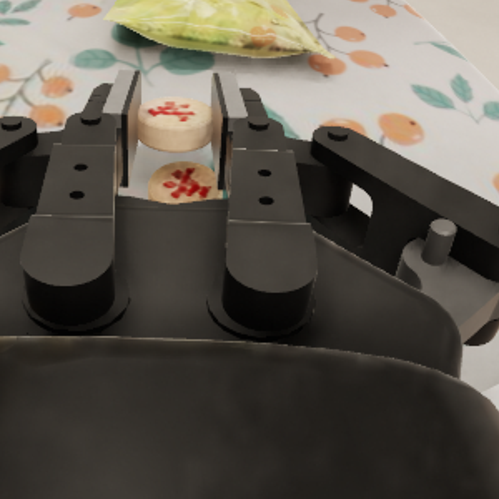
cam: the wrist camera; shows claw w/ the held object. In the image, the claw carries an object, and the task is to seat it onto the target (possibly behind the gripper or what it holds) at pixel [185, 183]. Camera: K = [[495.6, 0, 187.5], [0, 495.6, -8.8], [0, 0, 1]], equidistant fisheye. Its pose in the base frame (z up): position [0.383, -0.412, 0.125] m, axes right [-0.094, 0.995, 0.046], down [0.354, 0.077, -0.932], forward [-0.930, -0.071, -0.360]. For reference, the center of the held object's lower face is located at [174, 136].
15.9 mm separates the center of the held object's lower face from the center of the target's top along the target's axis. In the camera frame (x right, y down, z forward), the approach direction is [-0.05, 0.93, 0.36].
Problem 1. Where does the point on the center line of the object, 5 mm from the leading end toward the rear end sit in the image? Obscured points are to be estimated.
[175, 122]
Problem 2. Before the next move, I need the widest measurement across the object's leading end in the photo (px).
77 px
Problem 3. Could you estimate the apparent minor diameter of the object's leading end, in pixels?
33 px
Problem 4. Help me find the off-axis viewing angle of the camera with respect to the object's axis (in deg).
64°
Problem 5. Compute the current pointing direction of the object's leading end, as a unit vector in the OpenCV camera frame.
[-0.03, 0.99, 0.16]
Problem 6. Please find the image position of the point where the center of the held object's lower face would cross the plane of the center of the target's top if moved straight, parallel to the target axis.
[173, 172]
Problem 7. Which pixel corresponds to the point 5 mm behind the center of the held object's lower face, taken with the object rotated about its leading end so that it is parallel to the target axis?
[175, 124]
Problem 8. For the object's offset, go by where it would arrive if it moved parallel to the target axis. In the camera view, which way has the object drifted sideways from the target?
To the left
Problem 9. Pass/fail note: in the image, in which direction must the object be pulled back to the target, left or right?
Right
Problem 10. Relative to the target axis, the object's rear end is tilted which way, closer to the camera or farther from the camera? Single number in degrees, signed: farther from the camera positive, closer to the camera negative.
12
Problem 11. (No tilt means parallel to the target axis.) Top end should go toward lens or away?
toward
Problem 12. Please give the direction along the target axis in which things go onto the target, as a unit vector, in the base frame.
[0.00, 0.00, -1.00]
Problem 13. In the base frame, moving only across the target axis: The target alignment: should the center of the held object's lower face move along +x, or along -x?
+x
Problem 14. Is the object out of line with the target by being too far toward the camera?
No
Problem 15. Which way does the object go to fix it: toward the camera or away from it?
Toward the camera, 5 mm.
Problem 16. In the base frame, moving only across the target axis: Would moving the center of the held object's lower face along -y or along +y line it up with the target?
+y
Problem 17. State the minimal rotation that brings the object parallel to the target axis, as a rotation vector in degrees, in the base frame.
[-2, 12, 0]
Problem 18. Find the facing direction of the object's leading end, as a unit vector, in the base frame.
[0.20, 0.03, -0.98]
